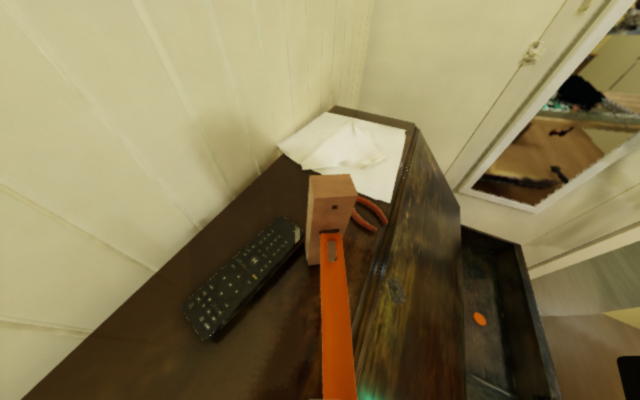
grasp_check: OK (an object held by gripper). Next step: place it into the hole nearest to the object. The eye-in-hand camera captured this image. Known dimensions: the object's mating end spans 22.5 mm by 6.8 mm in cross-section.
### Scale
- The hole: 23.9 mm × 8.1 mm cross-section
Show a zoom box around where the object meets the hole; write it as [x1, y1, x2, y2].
[270, 190, 400, 320]
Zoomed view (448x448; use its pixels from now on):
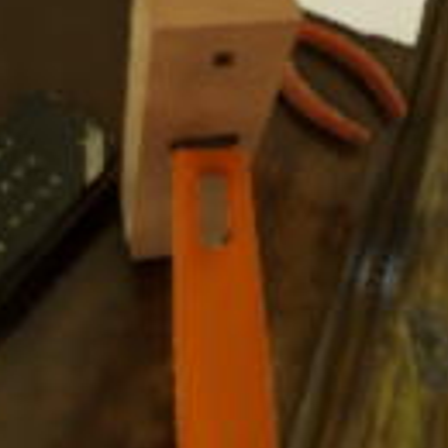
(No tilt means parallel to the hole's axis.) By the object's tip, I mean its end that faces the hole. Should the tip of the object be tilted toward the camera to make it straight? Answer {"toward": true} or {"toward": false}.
{"toward": true}
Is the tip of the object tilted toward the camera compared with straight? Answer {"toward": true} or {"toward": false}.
{"toward": false}
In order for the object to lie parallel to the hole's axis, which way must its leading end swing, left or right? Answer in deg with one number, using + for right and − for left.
-8
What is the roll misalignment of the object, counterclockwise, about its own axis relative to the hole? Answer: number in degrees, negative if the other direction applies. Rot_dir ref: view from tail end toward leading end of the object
6
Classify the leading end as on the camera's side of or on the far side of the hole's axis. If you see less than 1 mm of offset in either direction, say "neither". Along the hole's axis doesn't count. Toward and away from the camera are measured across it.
Camera's side
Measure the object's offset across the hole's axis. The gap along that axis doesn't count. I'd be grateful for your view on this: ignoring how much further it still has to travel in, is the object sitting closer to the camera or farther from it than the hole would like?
closer
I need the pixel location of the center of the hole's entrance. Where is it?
(204, 143)
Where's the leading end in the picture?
(209, 151)
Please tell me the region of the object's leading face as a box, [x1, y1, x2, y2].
[172, 145, 246, 158]
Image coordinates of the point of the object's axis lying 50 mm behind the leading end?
(220, 321)
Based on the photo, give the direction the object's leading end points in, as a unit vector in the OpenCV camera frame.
[-0.01, -0.69, 0.73]
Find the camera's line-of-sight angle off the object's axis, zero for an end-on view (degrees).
54 degrees
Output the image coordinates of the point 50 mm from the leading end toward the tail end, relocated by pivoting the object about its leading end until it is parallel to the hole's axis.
(249, 325)
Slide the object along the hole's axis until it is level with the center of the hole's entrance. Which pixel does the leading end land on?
(203, 127)
